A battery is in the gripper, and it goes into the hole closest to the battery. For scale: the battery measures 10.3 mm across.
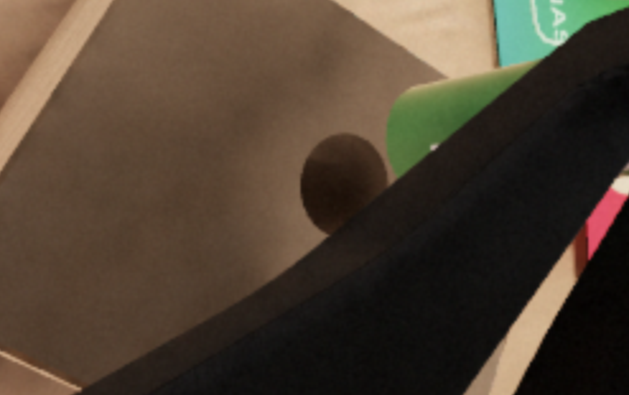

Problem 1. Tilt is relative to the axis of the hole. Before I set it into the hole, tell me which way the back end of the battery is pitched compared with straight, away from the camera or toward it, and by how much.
Away from the camera by 12°
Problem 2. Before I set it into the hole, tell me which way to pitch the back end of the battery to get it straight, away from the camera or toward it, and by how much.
Toward the camera by 12°
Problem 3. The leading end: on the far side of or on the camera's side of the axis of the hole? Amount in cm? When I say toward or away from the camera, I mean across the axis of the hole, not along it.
Camera's side, 0.5 cm
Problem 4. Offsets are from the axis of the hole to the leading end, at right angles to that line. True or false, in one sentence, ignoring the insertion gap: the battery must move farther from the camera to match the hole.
True, it must move farther from the camera.
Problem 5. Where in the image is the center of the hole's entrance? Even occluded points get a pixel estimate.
(345, 184)
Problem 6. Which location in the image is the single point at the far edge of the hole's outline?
(388, 177)
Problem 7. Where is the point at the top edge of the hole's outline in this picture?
(340, 133)
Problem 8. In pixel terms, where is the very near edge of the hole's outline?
(300, 191)
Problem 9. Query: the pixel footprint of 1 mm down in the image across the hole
8.9
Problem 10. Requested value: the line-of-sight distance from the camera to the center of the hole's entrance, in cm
11.9 cm
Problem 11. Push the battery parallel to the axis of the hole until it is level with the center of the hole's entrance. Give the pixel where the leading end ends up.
(302, 163)
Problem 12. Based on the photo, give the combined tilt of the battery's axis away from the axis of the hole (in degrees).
12 degrees
